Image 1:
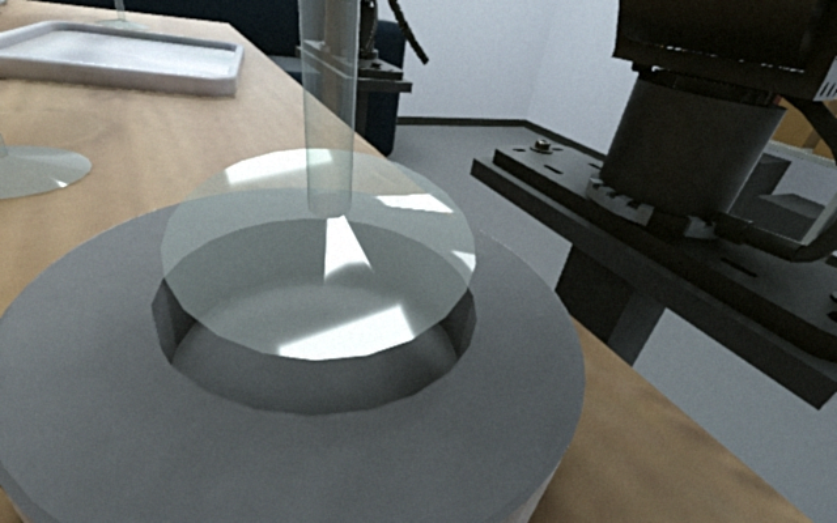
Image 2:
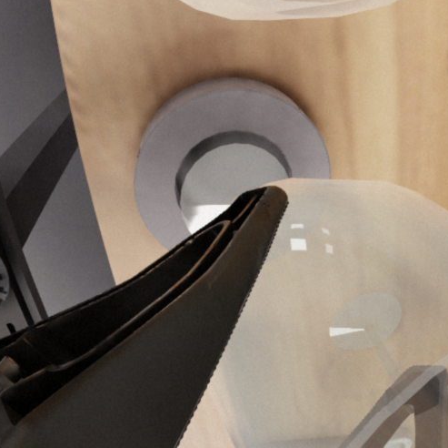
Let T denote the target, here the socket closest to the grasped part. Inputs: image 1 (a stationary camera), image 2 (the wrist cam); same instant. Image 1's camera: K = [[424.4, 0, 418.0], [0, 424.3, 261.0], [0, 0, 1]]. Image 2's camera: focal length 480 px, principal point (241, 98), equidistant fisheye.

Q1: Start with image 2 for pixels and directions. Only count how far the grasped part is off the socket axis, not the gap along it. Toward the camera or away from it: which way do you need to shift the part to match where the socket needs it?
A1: Toward
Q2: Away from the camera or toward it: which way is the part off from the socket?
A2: away
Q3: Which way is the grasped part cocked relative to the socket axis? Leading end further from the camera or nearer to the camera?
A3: Further
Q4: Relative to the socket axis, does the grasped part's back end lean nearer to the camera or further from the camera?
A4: Nearer
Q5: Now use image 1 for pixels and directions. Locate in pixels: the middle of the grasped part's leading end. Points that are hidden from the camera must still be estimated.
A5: (329, 229)
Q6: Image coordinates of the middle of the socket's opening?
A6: (327, 288)
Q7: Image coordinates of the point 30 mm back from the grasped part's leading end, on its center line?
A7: (329, 80)
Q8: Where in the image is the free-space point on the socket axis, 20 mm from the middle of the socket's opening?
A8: (331, 203)
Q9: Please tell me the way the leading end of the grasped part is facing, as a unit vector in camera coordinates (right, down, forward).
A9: [-0.15, 0.70, 0.70]
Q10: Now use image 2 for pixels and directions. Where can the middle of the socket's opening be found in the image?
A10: (234, 187)
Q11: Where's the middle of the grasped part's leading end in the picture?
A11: (237, 199)
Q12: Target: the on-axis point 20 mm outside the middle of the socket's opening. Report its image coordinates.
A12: (238, 203)
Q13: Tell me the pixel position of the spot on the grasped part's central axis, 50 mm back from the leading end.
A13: (260, 227)
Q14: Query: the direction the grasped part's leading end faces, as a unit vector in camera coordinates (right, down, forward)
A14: [-0.20, -0.03, 0.98]
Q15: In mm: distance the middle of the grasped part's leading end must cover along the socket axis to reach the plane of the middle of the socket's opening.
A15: 14.0 mm
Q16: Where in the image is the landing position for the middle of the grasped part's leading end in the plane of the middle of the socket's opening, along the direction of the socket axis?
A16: (234, 188)
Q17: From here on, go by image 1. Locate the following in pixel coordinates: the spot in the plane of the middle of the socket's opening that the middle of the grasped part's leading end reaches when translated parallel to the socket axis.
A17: (327, 285)
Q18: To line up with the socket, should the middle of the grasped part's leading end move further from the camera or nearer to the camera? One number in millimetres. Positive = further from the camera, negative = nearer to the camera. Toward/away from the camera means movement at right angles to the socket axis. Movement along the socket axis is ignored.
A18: -0.9
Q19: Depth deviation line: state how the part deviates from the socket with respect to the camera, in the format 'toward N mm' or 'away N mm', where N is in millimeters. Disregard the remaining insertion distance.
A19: away 0.9 mm
